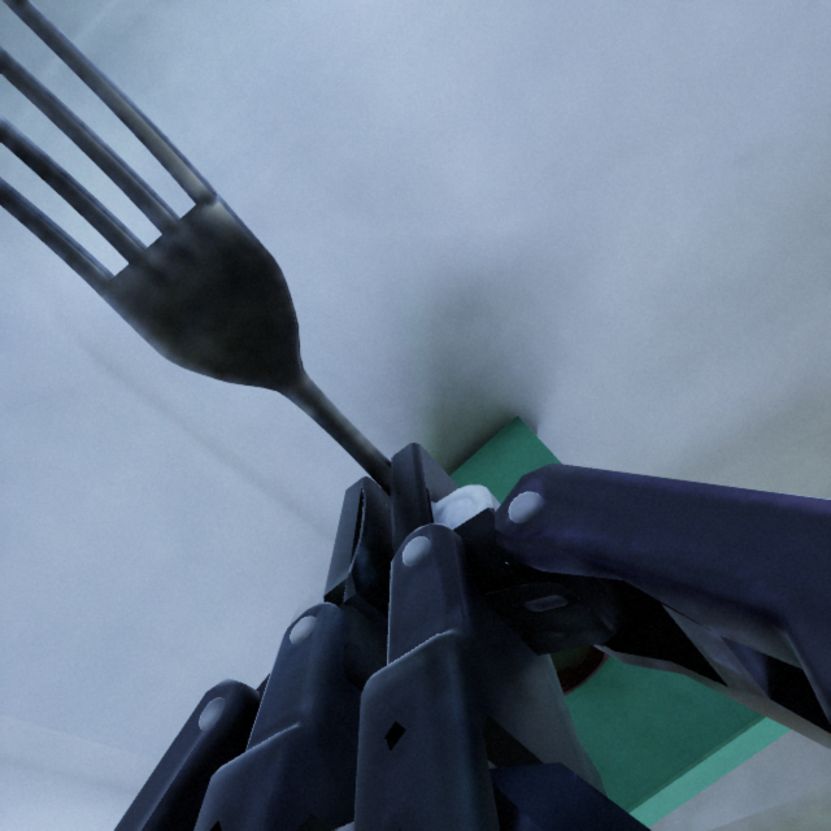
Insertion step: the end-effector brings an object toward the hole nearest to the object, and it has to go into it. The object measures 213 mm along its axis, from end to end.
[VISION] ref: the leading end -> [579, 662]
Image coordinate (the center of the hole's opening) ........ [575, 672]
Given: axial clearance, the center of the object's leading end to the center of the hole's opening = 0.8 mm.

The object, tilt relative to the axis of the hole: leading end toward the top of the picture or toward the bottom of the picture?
Down

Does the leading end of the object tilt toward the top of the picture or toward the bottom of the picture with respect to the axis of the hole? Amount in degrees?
Down, 7°

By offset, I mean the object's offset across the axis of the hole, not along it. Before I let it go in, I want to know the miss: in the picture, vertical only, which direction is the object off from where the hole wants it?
Up

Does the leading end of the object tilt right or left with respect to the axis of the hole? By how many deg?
Left, 2°

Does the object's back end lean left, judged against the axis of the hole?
No
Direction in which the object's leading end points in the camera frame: [0.60, 0.66, 0.45]
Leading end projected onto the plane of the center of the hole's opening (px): [580, 663]
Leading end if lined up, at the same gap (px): [573, 671]
